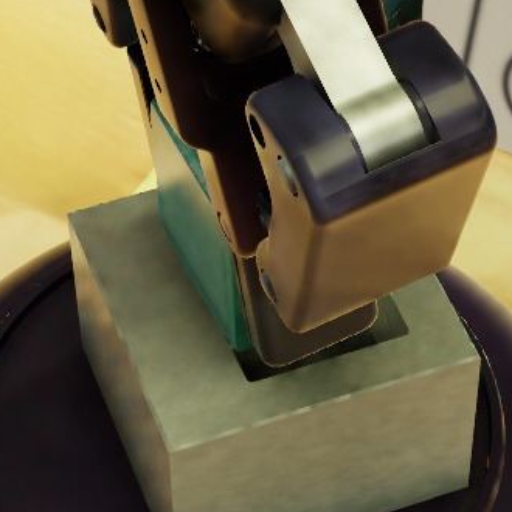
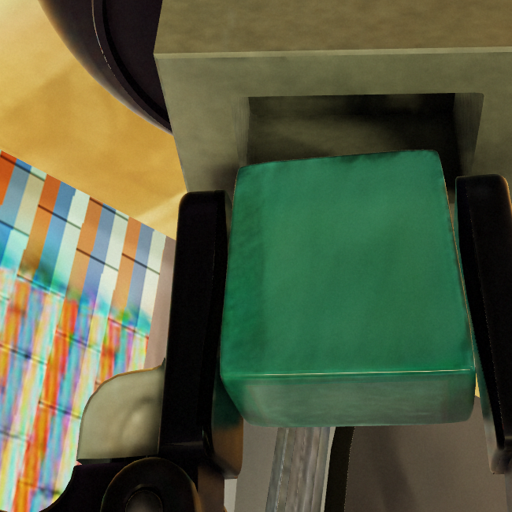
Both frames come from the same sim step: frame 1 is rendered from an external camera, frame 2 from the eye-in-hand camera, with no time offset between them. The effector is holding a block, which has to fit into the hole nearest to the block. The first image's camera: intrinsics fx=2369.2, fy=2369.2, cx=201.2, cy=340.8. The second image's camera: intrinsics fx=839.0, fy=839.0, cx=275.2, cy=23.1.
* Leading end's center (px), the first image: (260, 264)
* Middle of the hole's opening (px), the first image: (290, 278)
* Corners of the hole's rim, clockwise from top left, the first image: (174, 224), (330, 179), (411, 334), (247, 383)
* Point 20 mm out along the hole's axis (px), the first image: (290, 204)
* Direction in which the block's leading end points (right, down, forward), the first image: [0.09, 0.60, 0.80]
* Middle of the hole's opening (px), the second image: (355, 154)
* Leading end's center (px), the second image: (344, 191)
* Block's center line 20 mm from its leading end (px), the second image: (348, 309)
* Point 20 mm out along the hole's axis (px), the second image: (360, 264)
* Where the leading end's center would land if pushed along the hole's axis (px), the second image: (344, 171)
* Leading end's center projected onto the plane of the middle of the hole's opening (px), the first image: (260, 278)
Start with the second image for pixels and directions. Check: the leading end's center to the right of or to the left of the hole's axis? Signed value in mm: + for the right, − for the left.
-2.0
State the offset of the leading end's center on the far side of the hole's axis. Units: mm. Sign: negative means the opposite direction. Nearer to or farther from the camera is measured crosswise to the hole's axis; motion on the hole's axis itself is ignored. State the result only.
5.0
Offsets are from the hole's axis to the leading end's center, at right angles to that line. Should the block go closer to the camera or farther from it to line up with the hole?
Closer
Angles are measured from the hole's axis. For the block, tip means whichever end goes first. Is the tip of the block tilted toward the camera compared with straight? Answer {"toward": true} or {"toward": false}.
{"toward": true}
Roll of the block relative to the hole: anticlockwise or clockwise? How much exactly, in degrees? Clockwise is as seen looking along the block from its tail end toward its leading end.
Anticlockwise, 6°
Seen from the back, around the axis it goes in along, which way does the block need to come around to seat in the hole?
Clockwise
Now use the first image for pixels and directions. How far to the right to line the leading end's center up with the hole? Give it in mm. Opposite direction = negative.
5.4
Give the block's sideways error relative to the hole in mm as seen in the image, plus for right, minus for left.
-5.4 mm
